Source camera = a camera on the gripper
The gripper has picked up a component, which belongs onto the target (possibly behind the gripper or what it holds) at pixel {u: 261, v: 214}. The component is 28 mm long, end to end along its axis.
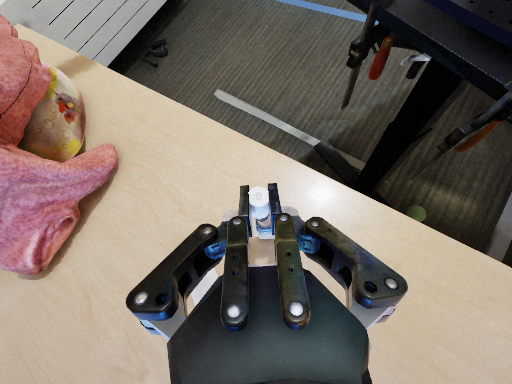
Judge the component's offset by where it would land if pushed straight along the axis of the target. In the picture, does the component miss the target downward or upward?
It misses upward in the picture.
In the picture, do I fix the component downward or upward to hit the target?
Fix it downward in the picture.
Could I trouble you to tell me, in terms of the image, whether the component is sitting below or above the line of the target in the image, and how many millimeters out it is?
Above, 4 mm
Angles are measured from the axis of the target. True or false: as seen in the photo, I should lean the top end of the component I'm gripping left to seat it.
True
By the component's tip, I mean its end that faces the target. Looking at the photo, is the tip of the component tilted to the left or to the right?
To the left.
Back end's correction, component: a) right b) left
b
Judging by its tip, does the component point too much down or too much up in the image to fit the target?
down
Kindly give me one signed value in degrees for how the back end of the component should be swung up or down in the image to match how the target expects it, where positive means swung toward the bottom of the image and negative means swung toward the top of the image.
+5°
